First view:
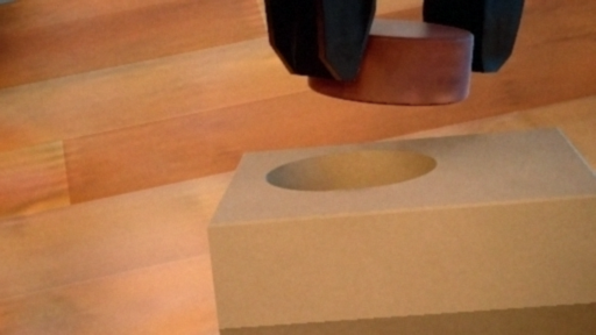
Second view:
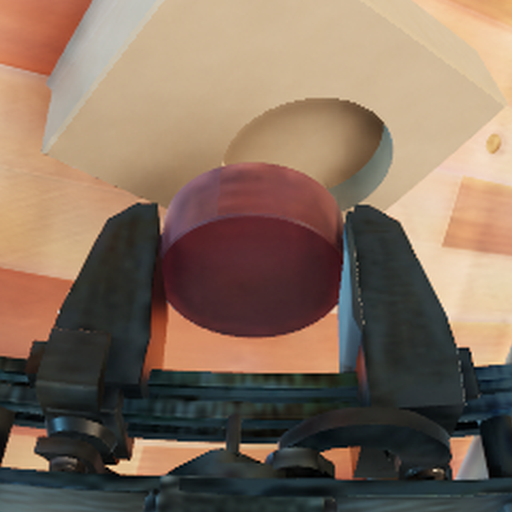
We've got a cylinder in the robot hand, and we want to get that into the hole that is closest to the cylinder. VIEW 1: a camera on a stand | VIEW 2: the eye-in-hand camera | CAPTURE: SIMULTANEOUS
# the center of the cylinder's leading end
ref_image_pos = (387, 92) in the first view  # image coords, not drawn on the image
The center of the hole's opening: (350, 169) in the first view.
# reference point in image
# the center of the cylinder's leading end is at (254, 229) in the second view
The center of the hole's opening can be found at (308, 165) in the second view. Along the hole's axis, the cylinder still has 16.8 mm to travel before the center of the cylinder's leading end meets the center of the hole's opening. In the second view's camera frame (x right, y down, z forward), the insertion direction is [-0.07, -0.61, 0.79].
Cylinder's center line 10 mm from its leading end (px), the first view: (390, 53)
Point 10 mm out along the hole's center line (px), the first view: (347, 130)
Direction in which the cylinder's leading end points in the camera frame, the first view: [-0.06, 0.97, 0.23]
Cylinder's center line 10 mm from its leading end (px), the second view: (253, 261)
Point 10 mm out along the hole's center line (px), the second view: (315, 195)
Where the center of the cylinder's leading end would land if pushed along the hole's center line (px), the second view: (246, 177)
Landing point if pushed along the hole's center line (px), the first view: (392, 156)
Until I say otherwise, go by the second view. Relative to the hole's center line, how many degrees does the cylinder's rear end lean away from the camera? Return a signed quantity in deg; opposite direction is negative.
-7
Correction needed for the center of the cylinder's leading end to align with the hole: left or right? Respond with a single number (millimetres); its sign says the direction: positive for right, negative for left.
15.4
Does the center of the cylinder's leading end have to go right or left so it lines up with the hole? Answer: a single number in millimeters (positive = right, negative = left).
15.4
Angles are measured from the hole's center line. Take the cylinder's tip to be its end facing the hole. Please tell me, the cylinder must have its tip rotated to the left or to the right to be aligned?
To the left.
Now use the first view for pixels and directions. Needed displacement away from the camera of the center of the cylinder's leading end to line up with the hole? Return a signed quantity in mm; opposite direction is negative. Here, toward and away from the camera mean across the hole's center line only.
-11.1
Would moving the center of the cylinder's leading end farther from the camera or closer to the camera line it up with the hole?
Closer
